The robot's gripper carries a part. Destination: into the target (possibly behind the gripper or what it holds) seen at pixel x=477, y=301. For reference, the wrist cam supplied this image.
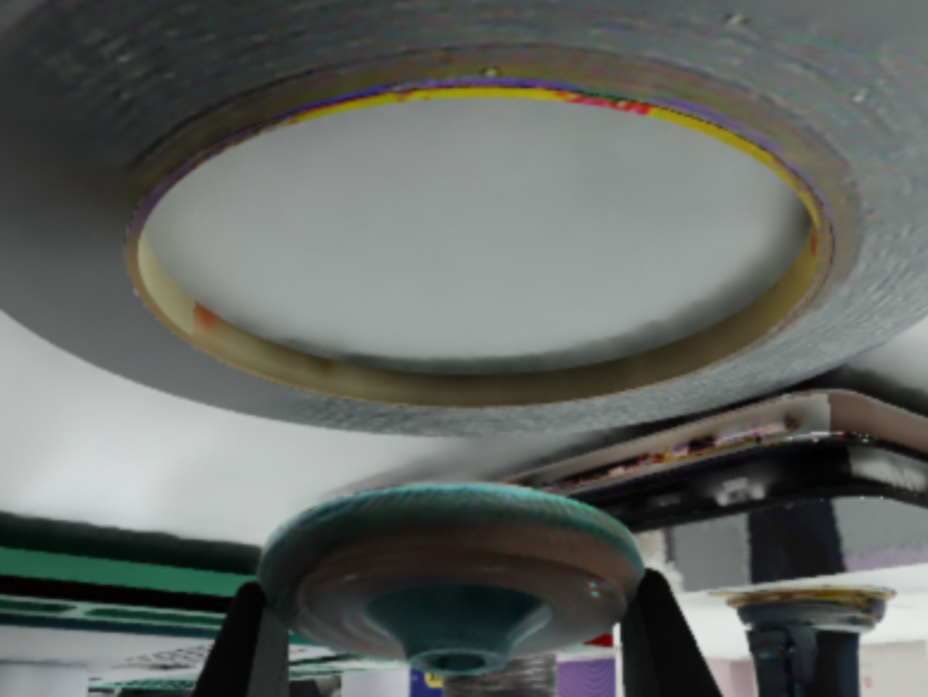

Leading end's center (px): [451, 548]
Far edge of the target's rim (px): [475, 407]
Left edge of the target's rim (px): [152, 302]
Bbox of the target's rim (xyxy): [138, 98, 819, 407]
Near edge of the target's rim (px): [483, 95]
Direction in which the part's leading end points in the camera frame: [-0.01, -0.87, 0.49]
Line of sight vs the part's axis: 68 deg
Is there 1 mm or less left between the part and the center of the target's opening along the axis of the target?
No
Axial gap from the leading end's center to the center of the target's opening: 29.6 mm
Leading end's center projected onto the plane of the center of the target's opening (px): [451, 315]
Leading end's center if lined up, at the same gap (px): [480, 540]
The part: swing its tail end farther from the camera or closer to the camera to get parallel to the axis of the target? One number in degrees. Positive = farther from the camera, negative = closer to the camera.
11
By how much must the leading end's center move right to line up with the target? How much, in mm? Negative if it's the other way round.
3.3
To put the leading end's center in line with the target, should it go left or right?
Right
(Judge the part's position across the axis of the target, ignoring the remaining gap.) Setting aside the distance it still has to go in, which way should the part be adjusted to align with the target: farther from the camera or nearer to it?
Nearer
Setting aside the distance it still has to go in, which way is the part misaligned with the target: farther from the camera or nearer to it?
Farther
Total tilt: 11 deg
